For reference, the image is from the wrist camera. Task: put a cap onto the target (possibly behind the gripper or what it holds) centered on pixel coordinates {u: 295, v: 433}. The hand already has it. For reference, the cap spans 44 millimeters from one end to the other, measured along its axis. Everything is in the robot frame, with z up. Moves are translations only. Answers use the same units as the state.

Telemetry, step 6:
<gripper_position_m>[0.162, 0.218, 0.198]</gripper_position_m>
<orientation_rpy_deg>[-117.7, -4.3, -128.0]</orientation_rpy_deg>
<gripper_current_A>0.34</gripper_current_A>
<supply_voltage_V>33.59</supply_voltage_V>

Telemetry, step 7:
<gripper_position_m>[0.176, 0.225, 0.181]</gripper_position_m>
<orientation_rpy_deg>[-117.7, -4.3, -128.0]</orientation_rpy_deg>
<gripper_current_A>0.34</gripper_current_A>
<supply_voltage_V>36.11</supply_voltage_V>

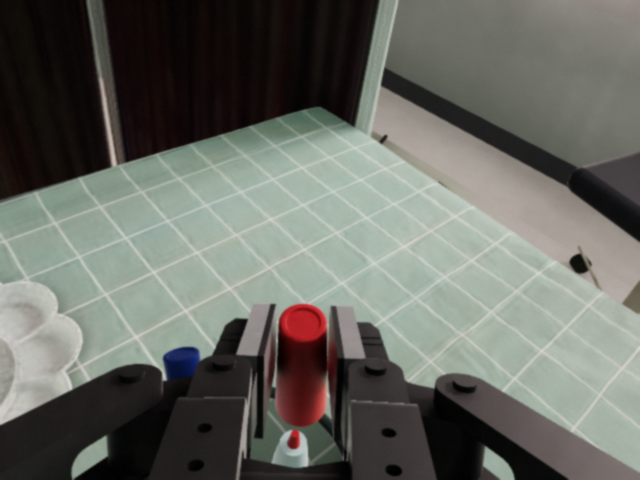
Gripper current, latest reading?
0.34 A
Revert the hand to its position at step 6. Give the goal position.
[0.162, 0.218, 0.198]
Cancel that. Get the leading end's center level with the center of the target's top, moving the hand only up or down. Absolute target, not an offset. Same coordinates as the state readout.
[0.176, 0.225, 0.160]
